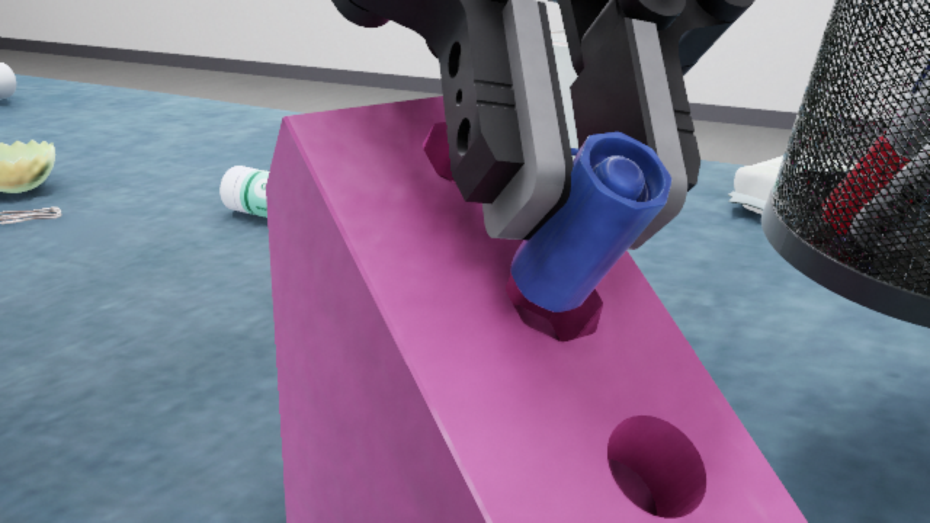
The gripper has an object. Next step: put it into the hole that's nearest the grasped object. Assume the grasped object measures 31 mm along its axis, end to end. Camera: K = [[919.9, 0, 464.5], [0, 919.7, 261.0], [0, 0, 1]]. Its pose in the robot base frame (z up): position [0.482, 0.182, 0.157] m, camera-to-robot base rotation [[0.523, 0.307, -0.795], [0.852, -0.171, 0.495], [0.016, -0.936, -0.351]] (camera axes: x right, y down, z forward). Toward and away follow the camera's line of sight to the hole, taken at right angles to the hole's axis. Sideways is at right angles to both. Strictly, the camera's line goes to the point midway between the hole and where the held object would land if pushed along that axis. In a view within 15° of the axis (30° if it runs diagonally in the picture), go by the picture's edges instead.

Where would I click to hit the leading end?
(548, 277)
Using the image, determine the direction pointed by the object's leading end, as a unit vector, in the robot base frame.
[-0.60, -0.01, -0.80]
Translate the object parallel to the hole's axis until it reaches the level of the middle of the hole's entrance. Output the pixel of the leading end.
(529, 306)
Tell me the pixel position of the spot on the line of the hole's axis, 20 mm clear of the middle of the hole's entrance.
(598, 235)
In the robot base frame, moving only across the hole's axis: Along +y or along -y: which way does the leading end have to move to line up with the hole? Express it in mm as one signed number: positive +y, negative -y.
+6.7
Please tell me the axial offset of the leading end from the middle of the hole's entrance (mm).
9.8 mm
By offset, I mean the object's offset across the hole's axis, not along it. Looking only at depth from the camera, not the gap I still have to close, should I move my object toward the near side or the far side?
Toward the far side.
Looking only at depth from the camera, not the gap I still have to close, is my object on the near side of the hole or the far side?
It's on the near side.
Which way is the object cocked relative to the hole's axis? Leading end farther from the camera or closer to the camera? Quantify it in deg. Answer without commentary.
0.0°
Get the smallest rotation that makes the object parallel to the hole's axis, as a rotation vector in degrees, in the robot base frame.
[0, -1, 0]
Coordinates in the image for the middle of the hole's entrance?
(555, 296)
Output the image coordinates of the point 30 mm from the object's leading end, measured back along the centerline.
(624, 172)
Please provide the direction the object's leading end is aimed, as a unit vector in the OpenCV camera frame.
[-0.33, 0.57, 0.75]
